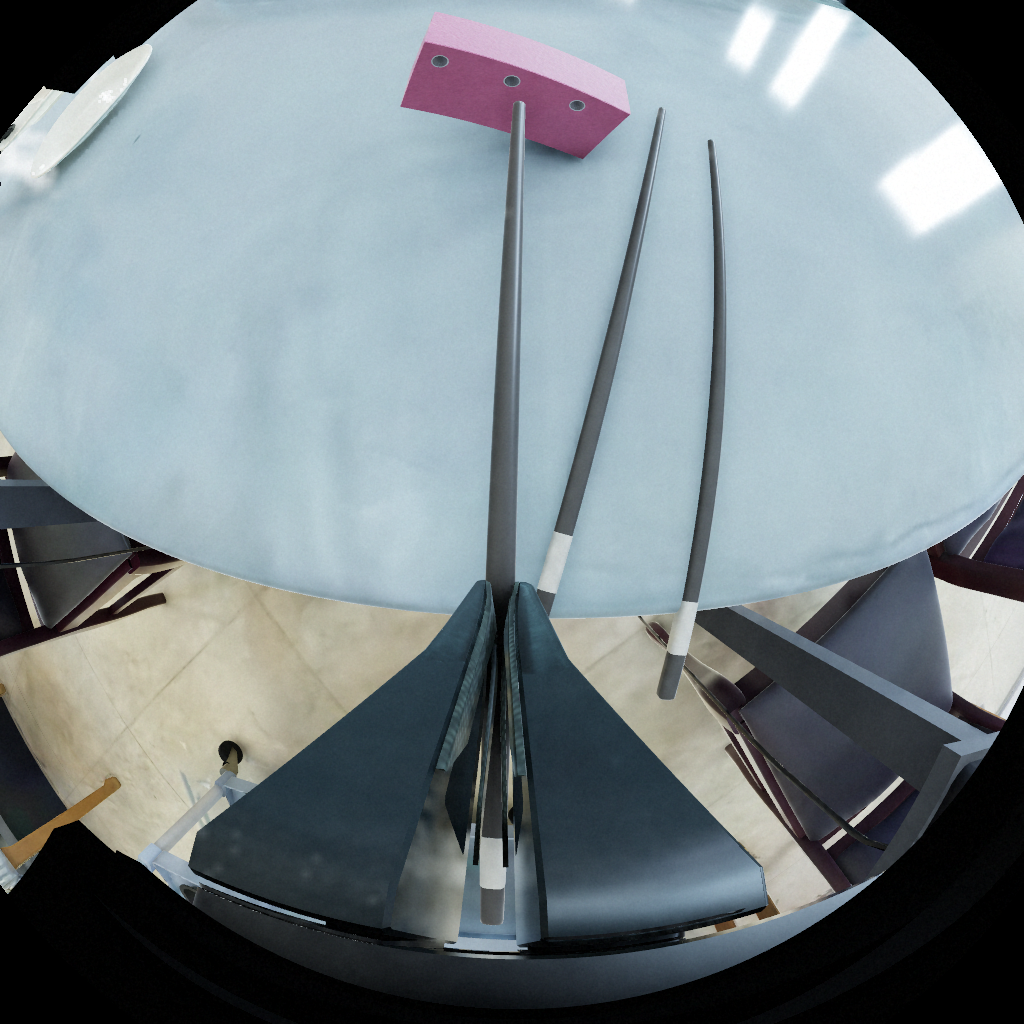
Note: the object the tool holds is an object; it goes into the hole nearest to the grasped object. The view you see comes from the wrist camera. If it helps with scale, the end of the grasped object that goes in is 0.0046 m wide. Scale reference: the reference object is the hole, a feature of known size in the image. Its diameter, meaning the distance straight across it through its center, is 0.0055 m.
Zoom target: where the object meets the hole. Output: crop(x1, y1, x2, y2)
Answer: crop(460, 60, 580, 180)
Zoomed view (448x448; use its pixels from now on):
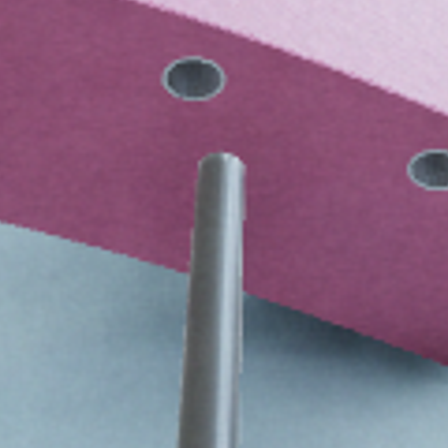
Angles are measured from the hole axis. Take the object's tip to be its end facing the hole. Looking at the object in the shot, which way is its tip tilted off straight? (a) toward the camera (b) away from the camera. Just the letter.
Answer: b
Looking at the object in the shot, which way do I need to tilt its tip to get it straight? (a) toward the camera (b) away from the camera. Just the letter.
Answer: a
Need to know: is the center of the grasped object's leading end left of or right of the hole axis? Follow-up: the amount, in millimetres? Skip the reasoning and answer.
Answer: right, 3 mm
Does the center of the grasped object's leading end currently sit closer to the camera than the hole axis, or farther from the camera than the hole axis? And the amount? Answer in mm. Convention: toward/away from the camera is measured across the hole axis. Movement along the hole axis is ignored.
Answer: closer, 3 mm
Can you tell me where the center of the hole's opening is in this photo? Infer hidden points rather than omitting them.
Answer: (193, 79)
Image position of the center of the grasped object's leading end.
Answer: (220, 163)
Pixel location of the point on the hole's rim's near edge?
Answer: (194, 60)
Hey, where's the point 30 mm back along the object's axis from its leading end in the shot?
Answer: (212, 342)
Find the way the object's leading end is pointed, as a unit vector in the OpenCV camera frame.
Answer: [0.03, -1.00, 0.03]
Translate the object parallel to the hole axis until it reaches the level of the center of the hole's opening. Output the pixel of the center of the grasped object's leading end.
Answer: (225, 62)
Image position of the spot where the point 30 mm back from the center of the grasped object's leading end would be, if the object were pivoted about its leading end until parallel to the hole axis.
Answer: (212, 359)
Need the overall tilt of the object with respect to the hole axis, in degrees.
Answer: 4 degrees
